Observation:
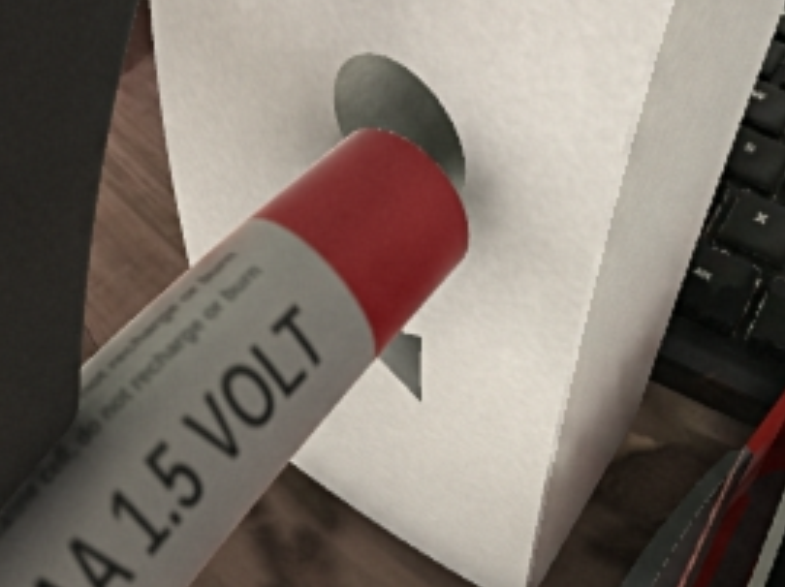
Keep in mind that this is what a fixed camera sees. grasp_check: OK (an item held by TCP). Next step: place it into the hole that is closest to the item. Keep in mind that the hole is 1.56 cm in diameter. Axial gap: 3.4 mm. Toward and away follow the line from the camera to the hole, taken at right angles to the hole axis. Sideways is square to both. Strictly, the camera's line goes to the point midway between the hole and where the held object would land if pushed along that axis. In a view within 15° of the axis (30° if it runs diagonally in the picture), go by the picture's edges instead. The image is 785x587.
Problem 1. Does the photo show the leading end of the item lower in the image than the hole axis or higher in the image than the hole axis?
lower
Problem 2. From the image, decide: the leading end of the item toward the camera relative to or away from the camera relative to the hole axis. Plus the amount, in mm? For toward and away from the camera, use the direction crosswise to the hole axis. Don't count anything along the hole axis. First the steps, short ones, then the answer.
Leading end at (415, 189), hole at (396, 135)
Gap along the axis ≈ 3.4 mm
Pushed straight in, it lands at (438, 168)
Its miss has a component of 12.4 px toward the camera
Scale that way ≈ 6.65 px/mm
Offset = 12.4 / 6.65 = 1.9 mm
Answer: 1.9 mm toward
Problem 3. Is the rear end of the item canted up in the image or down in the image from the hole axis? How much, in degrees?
1 degree down
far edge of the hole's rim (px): (360, 167)
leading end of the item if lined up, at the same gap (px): (371, 154)
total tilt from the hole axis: 1 degree
